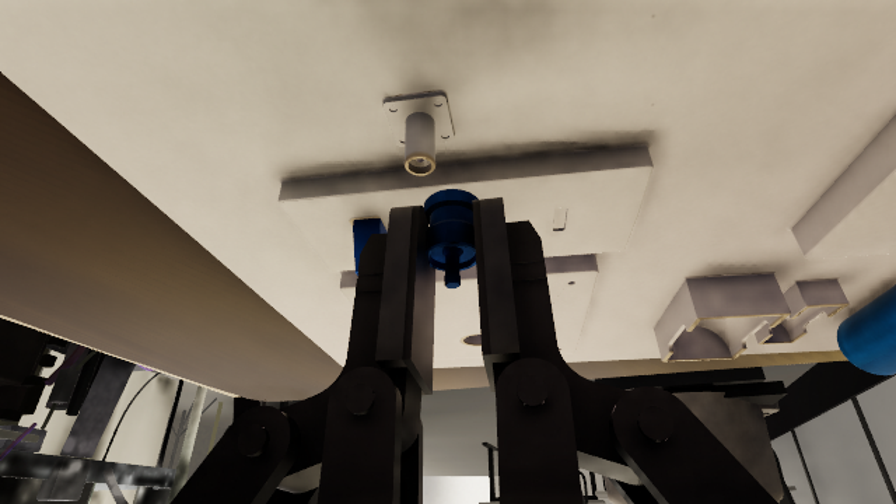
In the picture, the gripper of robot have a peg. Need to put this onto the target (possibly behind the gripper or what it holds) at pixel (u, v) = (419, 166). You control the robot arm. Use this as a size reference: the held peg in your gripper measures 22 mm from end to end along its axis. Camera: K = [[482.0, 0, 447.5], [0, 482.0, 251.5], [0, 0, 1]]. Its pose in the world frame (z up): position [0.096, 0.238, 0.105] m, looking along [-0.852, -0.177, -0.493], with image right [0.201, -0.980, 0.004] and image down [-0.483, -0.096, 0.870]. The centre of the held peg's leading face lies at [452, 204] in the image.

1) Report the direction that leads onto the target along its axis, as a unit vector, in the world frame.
[0.00, 0.00, -1.00]
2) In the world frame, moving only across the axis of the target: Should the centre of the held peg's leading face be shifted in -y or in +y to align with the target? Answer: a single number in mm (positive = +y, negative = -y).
7.9
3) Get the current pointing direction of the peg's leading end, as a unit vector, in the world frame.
[-0.01, 0.00, -1.00]
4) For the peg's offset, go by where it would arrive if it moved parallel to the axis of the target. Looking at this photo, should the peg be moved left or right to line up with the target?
It should be moved left.
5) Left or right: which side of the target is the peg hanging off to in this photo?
right
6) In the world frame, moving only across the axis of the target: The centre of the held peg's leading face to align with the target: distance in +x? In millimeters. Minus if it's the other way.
-3.4
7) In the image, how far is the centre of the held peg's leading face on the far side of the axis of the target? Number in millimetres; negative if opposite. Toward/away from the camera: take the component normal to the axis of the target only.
-2.0
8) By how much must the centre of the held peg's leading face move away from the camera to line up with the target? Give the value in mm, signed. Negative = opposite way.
2.0
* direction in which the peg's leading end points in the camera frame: [0.00, -0.87, 0.50]
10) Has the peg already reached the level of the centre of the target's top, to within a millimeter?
no
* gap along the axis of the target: 13.5 mm
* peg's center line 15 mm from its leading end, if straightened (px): [453, 258]
